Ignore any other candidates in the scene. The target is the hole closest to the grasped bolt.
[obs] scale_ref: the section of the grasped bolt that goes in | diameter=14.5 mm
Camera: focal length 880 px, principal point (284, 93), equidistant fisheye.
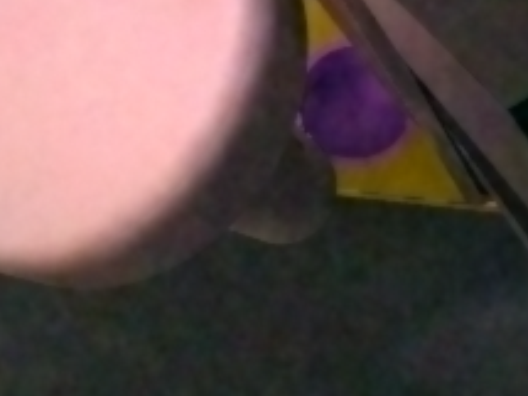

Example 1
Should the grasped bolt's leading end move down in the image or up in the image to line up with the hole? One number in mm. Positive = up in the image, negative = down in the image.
12.7
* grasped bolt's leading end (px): (284, 190)
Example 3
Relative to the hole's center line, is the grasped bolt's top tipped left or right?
left
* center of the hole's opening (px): (355, 101)
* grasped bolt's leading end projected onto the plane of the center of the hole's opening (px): (291, 193)
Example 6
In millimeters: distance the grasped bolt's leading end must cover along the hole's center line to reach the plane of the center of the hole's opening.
Unclear from nearly end-on: roughly 9 to 22 mm. A side view would help.
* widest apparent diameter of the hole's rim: 113 px
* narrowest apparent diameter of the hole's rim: 112 px
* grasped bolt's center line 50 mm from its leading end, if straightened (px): (228, 165)
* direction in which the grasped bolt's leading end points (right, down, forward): [0.31, 0.30, 0.90]
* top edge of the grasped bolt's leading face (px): (287, 136)
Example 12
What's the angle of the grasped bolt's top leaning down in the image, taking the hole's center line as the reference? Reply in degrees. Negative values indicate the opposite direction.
-10
